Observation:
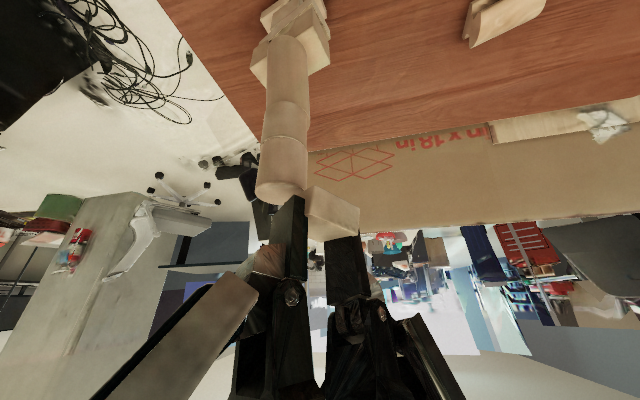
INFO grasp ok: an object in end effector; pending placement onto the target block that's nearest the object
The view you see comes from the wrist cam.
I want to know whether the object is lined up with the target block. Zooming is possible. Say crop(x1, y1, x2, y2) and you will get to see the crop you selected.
crop(210, 90, 430, 310)
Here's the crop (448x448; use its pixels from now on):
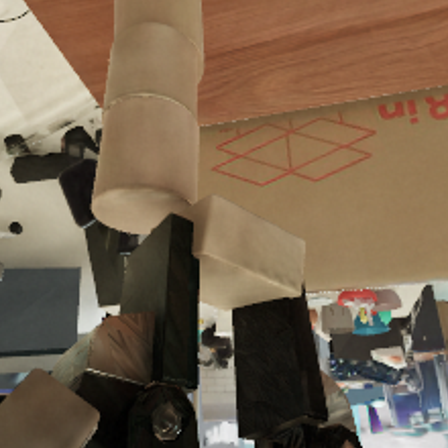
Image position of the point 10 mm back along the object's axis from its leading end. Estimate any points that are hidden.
[219, 269]
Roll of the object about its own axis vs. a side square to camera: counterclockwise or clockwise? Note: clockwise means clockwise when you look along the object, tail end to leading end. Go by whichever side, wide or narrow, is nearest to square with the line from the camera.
Clockwise
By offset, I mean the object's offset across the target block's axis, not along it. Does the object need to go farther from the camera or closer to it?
Farther from the camera, by 5.7 mm.
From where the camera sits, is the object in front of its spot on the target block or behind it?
in front
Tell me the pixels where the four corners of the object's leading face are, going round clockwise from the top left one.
[150, 228], [213, 189], [307, 239], [234, 265]
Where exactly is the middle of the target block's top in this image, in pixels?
[144, 214]
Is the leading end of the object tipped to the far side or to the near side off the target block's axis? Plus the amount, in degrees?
0°
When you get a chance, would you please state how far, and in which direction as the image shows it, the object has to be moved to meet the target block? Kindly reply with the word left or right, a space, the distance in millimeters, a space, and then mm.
left 21.7 mm
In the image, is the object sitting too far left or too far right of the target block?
Right
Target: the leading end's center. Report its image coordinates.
[225, 233]
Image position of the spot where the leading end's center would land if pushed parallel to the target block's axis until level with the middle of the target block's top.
[224, 207]
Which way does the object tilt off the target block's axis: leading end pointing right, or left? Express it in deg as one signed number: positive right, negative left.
10
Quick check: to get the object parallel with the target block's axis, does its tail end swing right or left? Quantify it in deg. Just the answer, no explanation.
Right, 10°
